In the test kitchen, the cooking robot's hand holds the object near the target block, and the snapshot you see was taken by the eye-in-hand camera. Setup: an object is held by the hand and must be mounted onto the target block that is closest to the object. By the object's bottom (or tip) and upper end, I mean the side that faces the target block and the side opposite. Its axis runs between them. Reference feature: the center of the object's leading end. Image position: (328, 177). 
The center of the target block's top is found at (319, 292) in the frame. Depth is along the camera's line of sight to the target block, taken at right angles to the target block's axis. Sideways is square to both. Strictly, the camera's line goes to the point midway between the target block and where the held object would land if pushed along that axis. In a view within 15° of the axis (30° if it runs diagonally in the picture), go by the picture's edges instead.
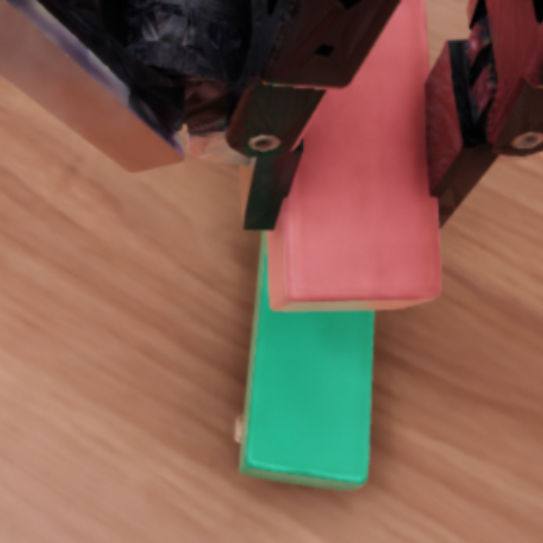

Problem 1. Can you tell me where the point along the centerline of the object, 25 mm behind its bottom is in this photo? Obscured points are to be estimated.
(352, 146)
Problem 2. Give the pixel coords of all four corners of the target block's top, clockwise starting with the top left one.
(276, 133), (381, 146), (370, 485), (243, 467)
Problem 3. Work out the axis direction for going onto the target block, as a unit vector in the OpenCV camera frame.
[-0.02, 0.41, 0.91]
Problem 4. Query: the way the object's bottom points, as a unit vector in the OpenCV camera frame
[0.02, 0.13, 0.99]
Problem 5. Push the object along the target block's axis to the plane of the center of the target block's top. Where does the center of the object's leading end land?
(304, 236)
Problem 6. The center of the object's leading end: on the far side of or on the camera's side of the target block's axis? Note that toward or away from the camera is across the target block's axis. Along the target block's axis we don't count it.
Far side
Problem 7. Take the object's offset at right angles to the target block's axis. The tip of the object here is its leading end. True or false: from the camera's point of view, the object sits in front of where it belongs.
False
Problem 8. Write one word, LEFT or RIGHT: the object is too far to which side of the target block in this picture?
LEFT
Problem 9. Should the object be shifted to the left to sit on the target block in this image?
No
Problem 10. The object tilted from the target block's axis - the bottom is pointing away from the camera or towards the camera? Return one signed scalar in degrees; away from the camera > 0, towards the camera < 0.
16
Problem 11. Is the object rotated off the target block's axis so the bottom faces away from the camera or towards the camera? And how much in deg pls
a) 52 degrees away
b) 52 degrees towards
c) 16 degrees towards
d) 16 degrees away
d
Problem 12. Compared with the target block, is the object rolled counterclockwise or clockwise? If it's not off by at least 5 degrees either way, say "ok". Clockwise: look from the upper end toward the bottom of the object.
Counterclockwise
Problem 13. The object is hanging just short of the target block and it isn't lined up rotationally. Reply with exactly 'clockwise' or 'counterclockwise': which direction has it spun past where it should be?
counterclockwise
